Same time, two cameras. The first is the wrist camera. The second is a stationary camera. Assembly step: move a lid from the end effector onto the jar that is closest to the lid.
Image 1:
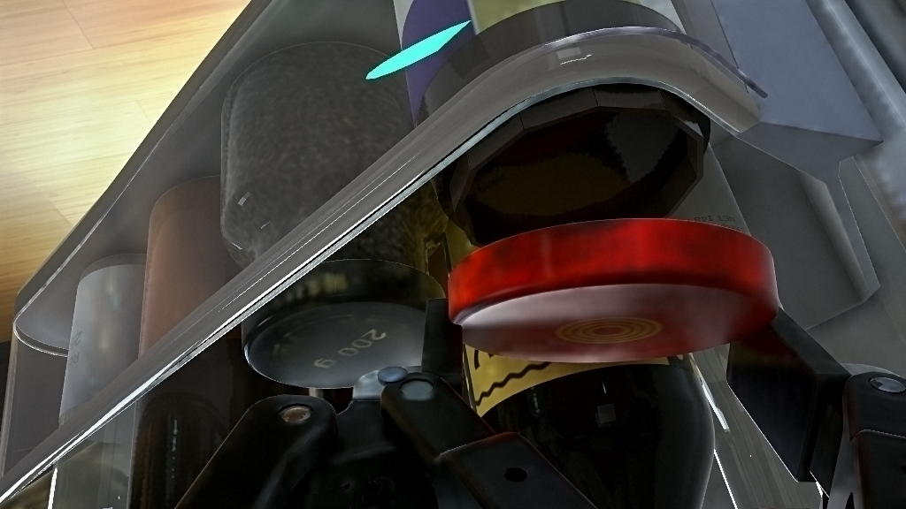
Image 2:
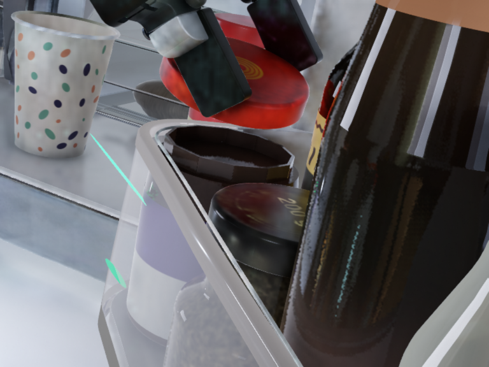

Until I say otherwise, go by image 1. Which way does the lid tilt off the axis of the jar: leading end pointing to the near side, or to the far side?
near side

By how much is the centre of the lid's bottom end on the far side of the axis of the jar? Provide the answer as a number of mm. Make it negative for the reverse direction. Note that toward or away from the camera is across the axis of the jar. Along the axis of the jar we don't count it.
-4.5

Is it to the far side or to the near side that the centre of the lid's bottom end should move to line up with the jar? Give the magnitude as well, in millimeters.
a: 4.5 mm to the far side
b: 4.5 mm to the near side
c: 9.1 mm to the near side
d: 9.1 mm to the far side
a

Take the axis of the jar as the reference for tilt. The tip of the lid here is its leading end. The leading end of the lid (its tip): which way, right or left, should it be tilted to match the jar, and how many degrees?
Left, 12°

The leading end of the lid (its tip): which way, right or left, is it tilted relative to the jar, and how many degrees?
Right, 12°
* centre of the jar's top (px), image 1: (580, 195)
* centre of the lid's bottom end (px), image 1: (604, 278)
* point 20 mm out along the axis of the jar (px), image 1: (604, 271)
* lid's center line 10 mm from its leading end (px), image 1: (607, 326)
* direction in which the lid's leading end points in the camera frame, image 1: [0.00, -0.94, 0.35]
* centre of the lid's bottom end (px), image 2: (232, 89)
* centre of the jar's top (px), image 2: (231, 144)
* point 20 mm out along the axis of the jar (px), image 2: (240, 100)
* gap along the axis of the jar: 23.9 mm
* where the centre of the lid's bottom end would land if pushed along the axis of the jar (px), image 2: (221, 142)
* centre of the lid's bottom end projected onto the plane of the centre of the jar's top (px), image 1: (575, 185)
